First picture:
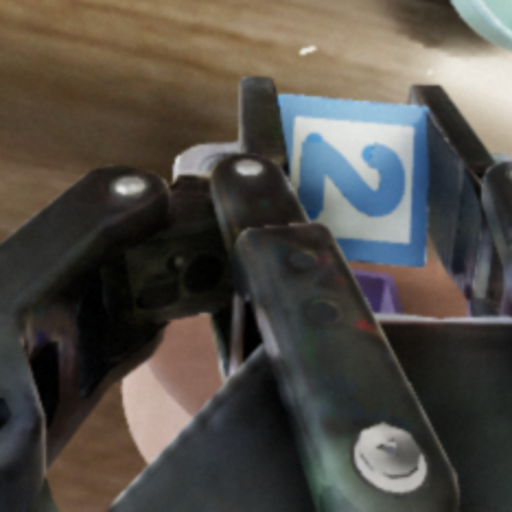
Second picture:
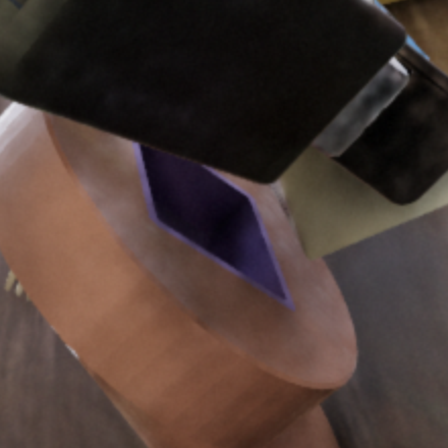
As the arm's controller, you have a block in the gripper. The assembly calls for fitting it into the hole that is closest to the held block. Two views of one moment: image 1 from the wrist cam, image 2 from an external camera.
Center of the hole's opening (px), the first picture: (323,315)
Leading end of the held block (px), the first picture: (334,254)
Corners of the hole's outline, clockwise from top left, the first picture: (248,259), (385,278), (414,383), (248,361)
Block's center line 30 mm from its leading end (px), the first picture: (342,107)
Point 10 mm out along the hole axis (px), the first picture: (331,274)
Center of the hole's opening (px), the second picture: (208,207)
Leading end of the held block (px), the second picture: (262,155)
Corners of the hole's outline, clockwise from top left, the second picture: (131,117), (248,197), (288,302), (157,219)
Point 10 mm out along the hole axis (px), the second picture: (245,172)
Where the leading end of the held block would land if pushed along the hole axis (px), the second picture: (208,206)
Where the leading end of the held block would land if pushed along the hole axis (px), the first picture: (321,314)
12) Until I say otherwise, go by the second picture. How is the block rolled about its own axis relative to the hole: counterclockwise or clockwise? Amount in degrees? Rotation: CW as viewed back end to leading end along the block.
0°
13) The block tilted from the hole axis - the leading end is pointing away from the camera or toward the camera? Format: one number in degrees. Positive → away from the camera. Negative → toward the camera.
-19
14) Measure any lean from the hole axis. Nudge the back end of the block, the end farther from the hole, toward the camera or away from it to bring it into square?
Toward the camera
